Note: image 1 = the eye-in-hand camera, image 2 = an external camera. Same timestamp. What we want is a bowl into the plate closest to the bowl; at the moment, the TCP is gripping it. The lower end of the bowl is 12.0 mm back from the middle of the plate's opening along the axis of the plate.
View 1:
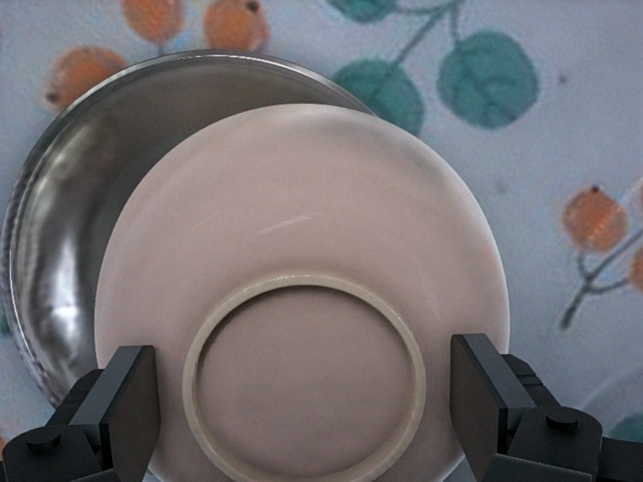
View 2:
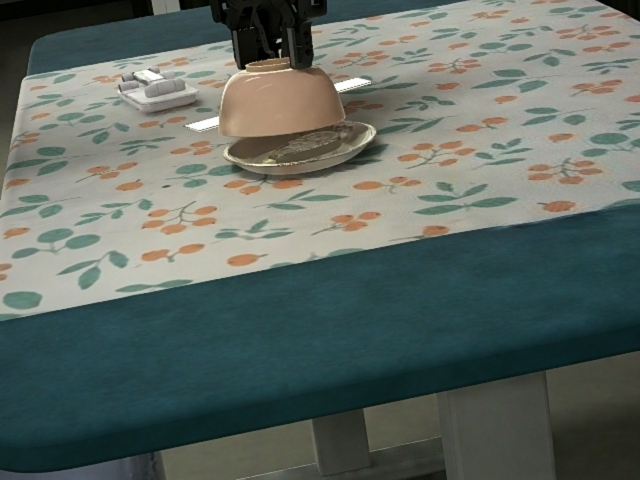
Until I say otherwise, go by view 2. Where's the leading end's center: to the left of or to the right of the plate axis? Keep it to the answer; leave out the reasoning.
Left
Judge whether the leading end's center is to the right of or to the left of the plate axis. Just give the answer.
Left
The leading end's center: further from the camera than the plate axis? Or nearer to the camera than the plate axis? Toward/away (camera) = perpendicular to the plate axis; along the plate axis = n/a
Further
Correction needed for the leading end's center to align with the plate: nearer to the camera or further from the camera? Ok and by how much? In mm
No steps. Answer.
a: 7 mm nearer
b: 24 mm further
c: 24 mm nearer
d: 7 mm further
c
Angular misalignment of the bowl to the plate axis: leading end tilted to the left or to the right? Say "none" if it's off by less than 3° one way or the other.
none
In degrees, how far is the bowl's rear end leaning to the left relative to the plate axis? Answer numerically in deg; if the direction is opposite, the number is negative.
-2
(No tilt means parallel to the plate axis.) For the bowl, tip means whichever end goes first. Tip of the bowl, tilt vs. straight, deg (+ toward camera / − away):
6°
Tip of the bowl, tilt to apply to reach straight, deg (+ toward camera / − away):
-6°
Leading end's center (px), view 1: (303, 305)
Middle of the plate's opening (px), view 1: (219, 279)
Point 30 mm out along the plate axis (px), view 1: (200, 300)
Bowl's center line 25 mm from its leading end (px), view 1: (303, 335)
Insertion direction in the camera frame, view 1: [0.03, -0.14, 0.99]
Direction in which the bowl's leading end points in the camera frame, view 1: [-0.03, -0.22, 0.97]
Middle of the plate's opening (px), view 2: (299, 141)
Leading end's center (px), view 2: (282, 124)
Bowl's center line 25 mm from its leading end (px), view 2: (278, 98)
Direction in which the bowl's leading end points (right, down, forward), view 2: [0.12, 0.97, 0.23]
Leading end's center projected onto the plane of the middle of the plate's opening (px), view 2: (283, 137)
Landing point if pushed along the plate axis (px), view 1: (305, 296)
